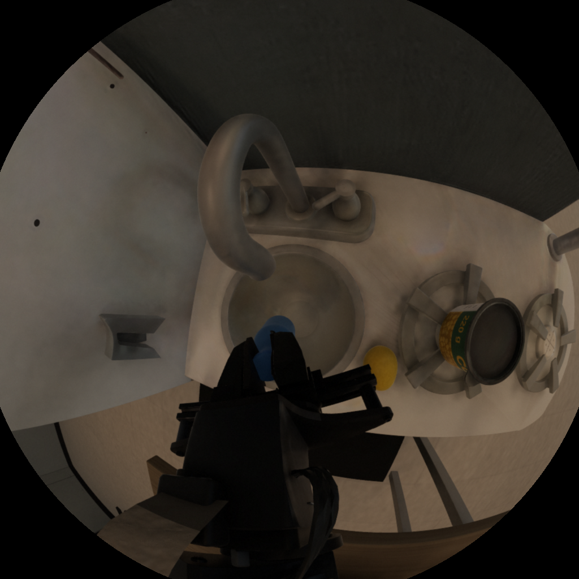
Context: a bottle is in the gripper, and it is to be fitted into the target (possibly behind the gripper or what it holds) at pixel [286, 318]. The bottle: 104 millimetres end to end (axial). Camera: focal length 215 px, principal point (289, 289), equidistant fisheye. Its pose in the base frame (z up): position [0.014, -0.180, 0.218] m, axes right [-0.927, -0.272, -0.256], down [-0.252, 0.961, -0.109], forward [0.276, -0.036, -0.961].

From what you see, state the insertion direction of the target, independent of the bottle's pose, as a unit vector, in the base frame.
[0.00, 0.00, -1.00]
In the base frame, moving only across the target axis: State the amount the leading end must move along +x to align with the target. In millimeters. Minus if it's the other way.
-2
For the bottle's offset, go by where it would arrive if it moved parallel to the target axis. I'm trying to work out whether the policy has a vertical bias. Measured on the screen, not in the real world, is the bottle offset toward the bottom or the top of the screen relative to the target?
Bottom
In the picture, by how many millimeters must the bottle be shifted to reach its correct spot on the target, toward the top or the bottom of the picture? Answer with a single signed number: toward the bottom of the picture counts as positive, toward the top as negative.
-11 mm
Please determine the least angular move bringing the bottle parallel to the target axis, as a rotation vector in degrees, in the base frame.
[2, 15, 0]
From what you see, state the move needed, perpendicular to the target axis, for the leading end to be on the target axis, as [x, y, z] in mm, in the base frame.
[-1.6, -13.3, 0.0]
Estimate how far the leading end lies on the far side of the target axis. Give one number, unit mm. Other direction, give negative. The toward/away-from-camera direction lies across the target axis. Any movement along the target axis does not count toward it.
7
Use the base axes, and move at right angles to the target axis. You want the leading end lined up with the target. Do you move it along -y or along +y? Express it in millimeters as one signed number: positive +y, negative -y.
-13
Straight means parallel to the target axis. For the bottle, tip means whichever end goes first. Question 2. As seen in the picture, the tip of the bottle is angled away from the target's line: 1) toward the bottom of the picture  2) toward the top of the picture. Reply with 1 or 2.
2
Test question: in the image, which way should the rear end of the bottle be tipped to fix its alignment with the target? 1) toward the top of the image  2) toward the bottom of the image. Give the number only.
1
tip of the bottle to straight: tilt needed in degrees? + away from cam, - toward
-12°
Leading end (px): (279, 331)
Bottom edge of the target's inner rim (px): (297, 383)
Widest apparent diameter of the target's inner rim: 131 px
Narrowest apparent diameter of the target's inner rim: 126 px
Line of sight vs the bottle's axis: 12°
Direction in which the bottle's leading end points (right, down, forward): [0.02, 0.00, 1.00]
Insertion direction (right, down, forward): [0.26, 0.11, 0.96]
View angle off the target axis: 16°
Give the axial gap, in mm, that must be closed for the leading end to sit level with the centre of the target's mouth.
Unclear from this far: probably 0 to 22 mm. A closer look would settle it.
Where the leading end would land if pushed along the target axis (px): (281, 330)
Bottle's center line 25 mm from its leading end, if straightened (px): (270, 333)
